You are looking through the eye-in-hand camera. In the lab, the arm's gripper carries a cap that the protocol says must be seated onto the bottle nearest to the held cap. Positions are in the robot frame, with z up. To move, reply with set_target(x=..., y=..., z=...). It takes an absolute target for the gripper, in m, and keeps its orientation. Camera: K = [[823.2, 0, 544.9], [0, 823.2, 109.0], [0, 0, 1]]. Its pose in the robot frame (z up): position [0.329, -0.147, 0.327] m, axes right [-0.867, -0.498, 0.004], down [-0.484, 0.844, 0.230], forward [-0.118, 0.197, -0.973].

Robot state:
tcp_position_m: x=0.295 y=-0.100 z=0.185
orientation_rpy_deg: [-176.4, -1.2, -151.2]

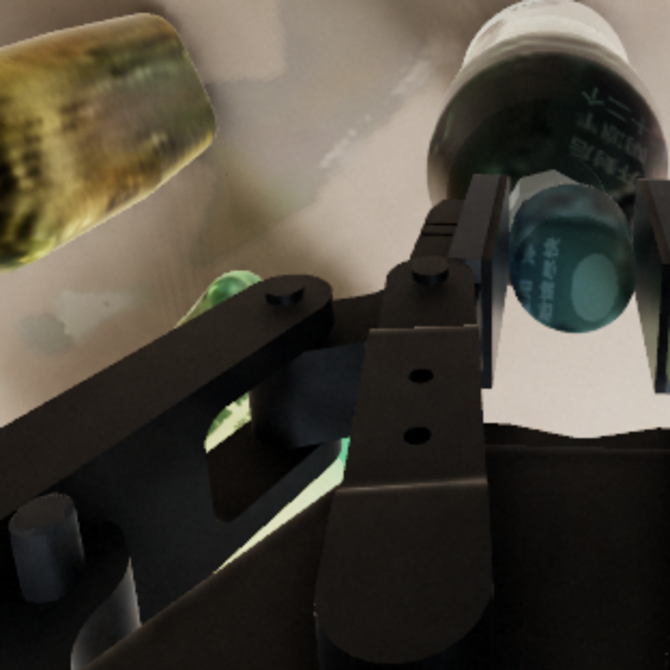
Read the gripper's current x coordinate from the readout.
0.295 m
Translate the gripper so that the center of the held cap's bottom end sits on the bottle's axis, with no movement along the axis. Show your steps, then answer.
Now at x=0.295 y=-0.100 z=0.185
Move by x=0.002 y=0.005 z=0.000
x: 0.295 + 0.002 = 0.297
y: -0.100 + 0.005 = -0.095
z: 0.185 + 0.000 = 0.185
Final answer: set_target(x=0.297, y=-0.095, z=0.185)
